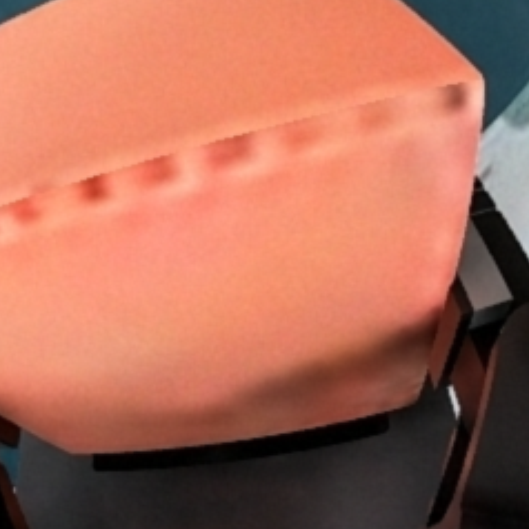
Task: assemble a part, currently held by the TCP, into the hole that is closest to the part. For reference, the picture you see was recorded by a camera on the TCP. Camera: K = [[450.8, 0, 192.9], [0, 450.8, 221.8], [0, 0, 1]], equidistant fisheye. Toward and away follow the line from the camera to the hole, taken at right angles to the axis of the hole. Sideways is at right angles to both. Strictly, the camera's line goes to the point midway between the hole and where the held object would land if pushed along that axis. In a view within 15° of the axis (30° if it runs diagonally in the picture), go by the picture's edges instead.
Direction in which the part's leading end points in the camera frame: [0.31, 0.66, 0.69]

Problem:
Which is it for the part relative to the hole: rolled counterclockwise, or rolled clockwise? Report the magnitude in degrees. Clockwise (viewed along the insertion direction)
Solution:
0 degrees
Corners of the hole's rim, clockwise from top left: [108, 267], [331, 213], [391, 431], [91, 471]

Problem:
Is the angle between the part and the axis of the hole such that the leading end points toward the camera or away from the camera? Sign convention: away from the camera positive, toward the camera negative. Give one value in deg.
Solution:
-1
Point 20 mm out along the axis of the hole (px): [199, 300]

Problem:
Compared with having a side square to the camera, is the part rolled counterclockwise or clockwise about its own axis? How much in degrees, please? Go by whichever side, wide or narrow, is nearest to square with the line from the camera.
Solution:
Clockwise, 18 degrees
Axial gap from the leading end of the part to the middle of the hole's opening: 17.8 mm
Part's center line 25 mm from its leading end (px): [188, 236]
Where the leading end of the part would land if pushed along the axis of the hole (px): [241, 337]
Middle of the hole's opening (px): [222, 338]

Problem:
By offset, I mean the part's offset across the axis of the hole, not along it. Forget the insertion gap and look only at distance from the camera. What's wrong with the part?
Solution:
Too close to the camera.

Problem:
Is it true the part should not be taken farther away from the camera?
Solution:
No
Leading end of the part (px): [222, 304]
